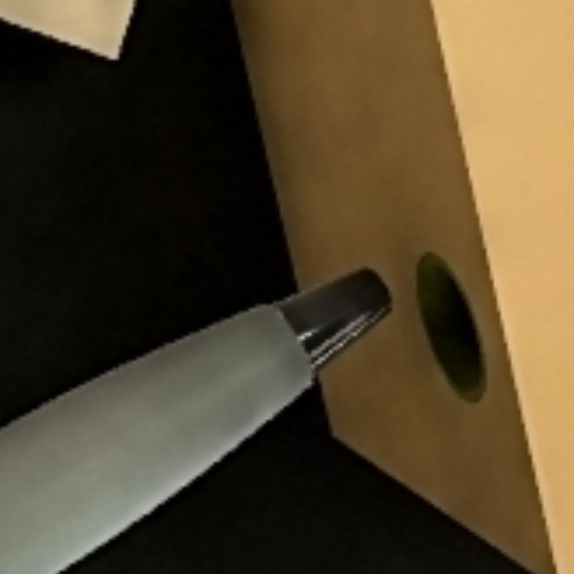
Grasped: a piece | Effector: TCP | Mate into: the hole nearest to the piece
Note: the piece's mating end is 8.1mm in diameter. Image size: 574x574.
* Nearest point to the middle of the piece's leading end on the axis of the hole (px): (415, 338)
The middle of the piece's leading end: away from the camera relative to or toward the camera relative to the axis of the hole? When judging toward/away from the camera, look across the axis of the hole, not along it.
Away
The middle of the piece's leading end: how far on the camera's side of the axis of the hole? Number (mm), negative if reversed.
-5
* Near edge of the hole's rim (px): (473, 321)
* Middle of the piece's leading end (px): (379, 288)
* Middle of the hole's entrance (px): (450, 327)
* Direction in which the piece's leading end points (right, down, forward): [0.84, -0.47, 0.27]
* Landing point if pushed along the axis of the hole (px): (412, 278)
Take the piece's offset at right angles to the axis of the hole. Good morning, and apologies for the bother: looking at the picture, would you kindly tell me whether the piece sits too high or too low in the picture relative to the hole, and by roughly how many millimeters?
Too high, by 4 mm
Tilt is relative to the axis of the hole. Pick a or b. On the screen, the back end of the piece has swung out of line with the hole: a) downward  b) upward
a
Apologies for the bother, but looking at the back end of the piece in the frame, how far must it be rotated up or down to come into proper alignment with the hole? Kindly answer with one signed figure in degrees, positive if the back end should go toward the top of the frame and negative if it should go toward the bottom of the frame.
+14°
